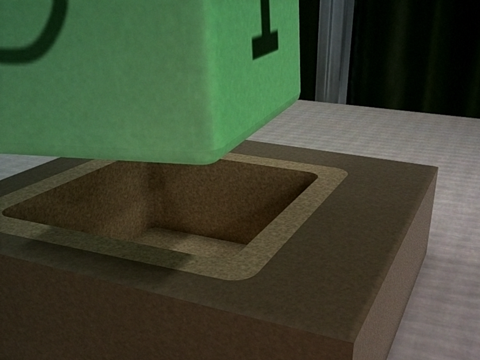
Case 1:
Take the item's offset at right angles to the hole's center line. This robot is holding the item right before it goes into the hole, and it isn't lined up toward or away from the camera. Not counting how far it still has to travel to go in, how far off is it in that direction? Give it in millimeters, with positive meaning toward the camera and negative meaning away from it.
+15.1 mm
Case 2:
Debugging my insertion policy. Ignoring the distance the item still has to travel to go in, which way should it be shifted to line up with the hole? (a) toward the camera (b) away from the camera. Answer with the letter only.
b
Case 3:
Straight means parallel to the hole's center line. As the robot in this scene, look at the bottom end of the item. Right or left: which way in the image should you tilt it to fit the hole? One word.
left
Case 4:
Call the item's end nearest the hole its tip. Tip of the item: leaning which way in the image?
Right
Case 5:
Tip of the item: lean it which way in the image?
Left
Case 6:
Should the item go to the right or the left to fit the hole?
It should go to the right.
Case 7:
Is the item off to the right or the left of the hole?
It's off to the left.
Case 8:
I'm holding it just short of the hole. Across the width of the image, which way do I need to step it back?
To the right.
